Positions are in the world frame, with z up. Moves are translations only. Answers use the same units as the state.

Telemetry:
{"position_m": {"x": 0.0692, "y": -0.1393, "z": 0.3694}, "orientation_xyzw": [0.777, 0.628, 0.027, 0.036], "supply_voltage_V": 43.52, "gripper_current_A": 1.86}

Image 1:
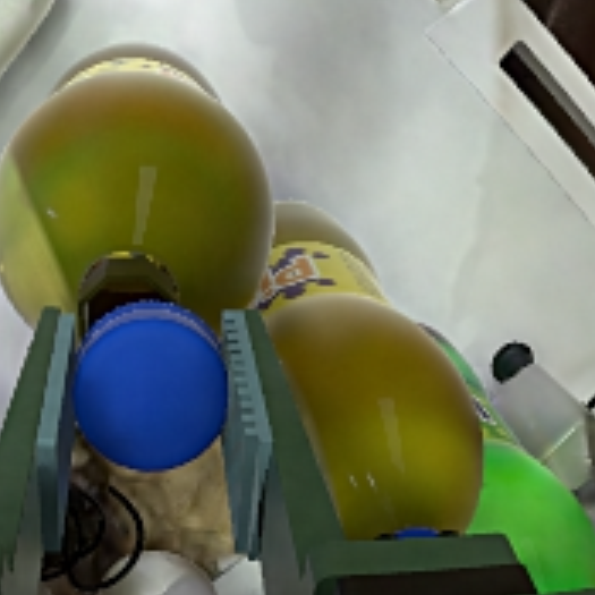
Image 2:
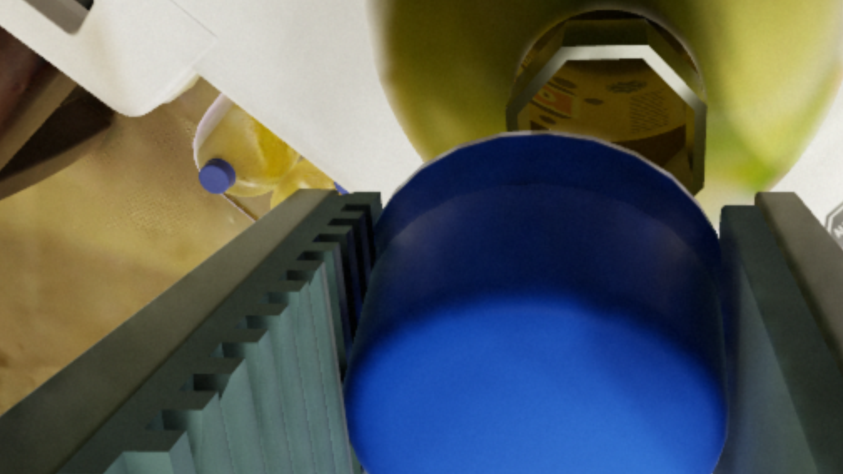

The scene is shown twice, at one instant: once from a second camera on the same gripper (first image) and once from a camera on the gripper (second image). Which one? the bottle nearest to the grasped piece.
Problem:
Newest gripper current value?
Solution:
1.86 A
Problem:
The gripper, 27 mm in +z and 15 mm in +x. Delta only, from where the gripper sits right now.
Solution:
{"x": 0.0150, "y": 0.0000, "z": 0.0270}
